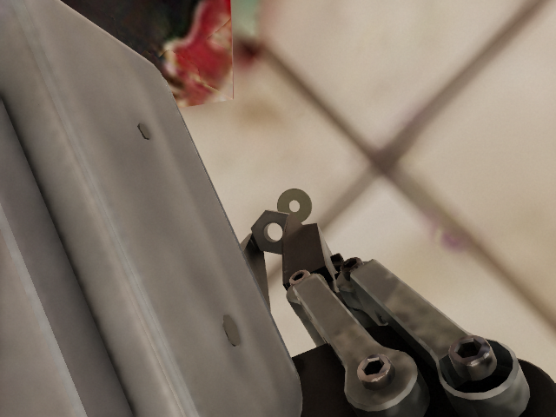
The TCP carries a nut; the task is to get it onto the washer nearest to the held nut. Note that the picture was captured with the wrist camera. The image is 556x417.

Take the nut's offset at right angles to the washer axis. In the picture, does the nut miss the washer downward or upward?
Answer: It misses downward in the picture.
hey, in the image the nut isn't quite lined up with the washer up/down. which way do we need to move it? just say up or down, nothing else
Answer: up
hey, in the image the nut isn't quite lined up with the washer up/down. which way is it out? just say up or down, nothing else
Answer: down
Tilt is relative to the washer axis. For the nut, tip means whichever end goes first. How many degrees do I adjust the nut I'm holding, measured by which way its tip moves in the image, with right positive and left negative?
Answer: 6°
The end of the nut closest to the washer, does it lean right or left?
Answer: It leans left.
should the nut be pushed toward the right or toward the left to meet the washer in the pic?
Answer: toward the left
